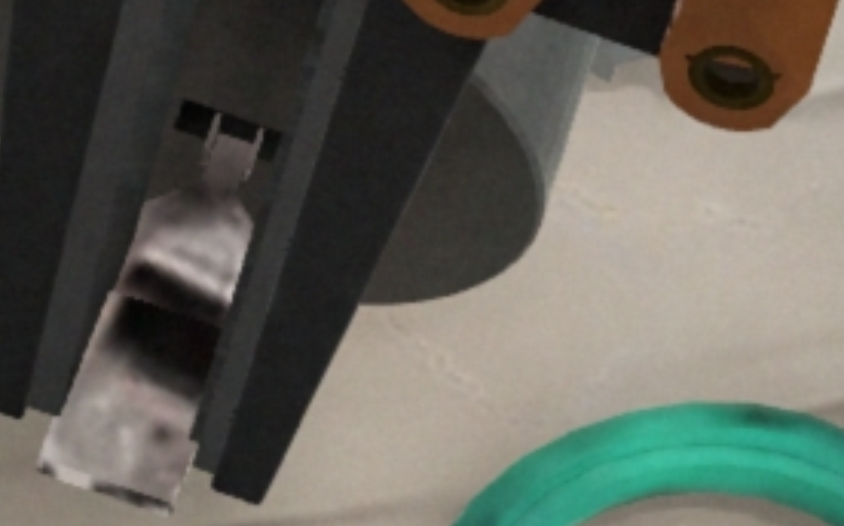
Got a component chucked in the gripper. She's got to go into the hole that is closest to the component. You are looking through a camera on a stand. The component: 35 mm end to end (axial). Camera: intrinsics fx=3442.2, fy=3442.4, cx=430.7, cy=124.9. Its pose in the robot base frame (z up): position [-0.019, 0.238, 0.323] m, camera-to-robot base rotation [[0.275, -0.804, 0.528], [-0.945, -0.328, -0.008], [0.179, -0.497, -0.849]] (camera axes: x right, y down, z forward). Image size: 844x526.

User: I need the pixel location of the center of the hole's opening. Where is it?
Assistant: [246, 137]

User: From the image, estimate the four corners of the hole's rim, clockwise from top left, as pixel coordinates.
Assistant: [180, 97], [320, 145], [310, 176], [172, 128]

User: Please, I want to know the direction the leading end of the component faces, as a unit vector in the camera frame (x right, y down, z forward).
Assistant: [0.30, -0.86, 0.42]

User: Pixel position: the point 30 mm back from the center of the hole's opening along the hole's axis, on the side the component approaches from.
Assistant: [139, 420]

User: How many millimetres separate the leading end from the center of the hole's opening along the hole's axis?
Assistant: 2 mm

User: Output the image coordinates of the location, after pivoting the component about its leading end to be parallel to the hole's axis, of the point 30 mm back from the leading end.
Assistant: [129, 417]

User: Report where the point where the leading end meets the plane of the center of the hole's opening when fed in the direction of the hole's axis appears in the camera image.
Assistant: [244, 112]

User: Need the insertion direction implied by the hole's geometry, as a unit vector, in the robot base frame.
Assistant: [1.00, 0.00, 0.00]

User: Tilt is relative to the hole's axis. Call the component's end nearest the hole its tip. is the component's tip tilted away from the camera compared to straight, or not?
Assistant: no

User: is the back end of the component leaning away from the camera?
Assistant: yes

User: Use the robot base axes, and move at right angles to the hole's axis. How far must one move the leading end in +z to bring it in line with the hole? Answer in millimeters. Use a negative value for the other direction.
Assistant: -4

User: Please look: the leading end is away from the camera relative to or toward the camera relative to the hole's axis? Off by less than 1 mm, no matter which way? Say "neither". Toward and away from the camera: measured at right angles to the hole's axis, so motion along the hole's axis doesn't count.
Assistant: toward
